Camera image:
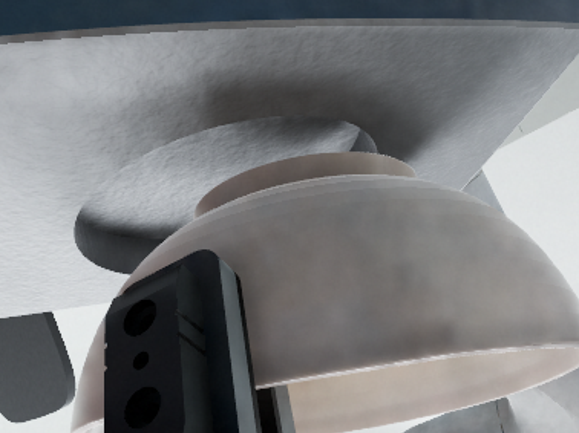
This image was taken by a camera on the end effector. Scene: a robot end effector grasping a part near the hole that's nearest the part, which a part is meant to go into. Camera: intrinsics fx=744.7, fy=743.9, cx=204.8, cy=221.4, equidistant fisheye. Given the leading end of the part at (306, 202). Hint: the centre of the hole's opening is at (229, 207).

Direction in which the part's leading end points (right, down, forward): [-0.11, -0.92, 0.37]
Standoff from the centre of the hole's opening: 7 mm
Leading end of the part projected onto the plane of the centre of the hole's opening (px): (297, 179)
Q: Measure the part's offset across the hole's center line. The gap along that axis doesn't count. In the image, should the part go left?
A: Yes
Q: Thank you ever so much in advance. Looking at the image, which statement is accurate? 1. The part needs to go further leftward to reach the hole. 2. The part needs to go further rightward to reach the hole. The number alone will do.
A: 1
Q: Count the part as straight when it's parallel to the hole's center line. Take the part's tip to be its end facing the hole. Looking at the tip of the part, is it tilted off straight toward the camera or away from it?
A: Toward
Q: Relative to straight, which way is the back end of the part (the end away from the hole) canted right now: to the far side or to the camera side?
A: Far side
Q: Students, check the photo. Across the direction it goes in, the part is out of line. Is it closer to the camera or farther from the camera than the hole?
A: Closer
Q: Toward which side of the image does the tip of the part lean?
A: Right
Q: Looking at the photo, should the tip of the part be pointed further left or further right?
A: It should be pointed further left.
